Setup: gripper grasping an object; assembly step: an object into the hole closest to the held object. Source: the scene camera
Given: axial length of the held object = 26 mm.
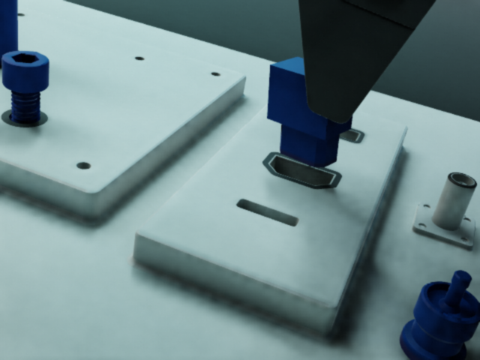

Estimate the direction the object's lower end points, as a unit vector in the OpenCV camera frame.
[-0.03, 0.89, 0.46]

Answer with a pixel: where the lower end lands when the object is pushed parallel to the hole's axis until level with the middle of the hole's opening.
(301, 171)

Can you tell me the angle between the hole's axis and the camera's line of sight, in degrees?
62

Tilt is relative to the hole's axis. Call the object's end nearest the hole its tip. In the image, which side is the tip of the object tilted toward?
Right
